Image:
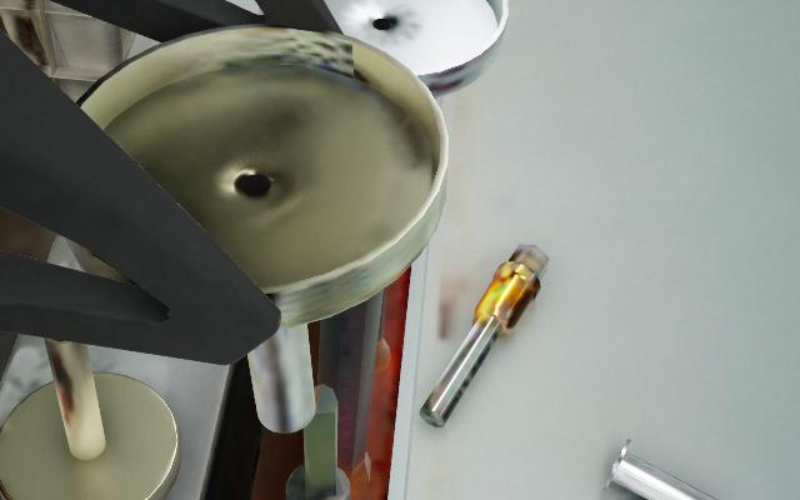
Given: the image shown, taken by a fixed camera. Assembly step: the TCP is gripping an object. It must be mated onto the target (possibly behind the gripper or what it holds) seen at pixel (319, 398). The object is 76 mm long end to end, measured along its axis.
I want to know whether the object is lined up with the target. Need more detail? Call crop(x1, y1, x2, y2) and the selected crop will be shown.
crop(150, 250, 400, 500)
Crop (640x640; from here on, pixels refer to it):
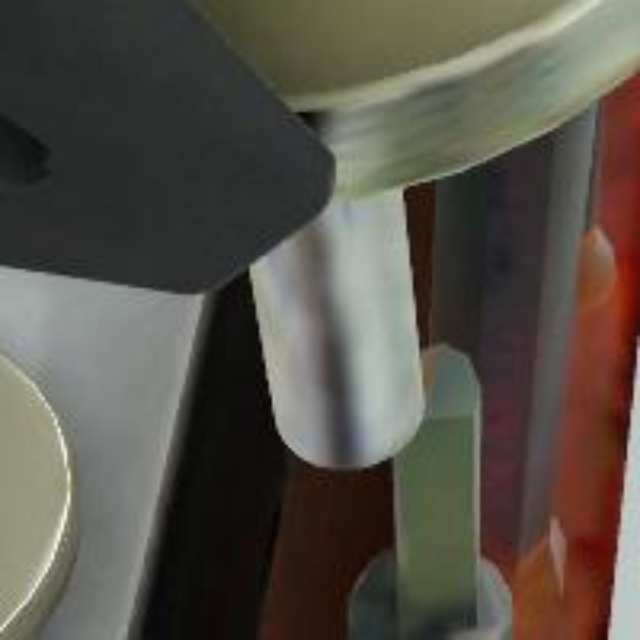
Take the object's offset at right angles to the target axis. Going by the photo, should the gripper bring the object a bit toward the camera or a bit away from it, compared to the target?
A bit away from the camera, 8.6 mm.
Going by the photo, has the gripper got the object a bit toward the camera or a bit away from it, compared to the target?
A bit toward the camera, 8.6 mm.
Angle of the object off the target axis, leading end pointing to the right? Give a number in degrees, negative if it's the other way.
5.0
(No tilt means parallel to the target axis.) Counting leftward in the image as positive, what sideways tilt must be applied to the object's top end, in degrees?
-5.0°
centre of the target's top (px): (434, 380)
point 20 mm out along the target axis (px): (442, 240)
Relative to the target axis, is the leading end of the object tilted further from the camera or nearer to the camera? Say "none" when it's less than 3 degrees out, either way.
none
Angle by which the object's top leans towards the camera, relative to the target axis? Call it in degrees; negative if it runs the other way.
-0.2
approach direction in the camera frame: [-0.08, 0.67, 0.74]
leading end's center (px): (349, 406)
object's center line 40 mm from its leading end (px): (307, 94)
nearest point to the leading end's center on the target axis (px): (437, 324)
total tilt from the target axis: 5.0 degrees
